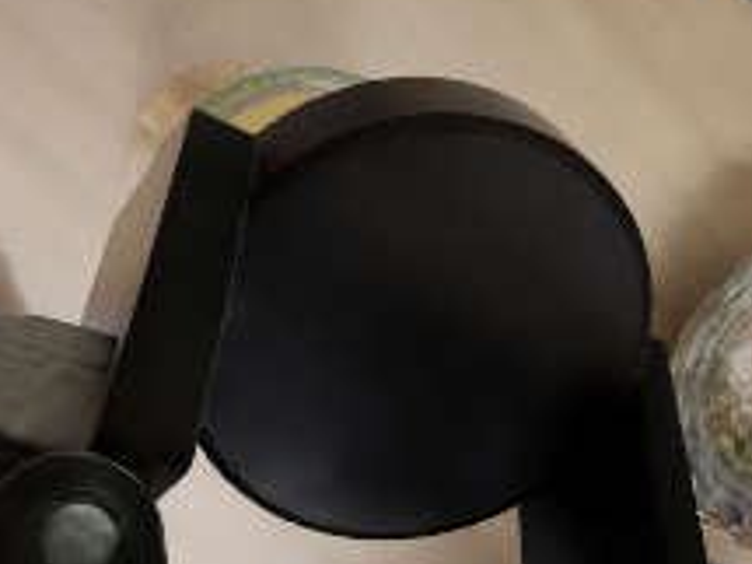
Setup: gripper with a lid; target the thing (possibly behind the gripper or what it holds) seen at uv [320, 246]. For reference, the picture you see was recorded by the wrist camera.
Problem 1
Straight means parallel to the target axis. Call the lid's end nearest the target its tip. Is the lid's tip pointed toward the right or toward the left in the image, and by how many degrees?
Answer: Toward the right, 4°

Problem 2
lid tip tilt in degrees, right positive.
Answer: 4

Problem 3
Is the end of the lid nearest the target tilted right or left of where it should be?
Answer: right

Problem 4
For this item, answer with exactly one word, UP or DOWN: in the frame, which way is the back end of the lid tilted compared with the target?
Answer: DOWN

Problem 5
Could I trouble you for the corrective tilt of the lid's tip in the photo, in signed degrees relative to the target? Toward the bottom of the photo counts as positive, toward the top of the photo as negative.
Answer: +14°

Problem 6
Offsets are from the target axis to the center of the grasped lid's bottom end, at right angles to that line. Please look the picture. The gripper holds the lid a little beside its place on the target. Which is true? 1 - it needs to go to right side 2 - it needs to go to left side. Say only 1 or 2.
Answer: 2
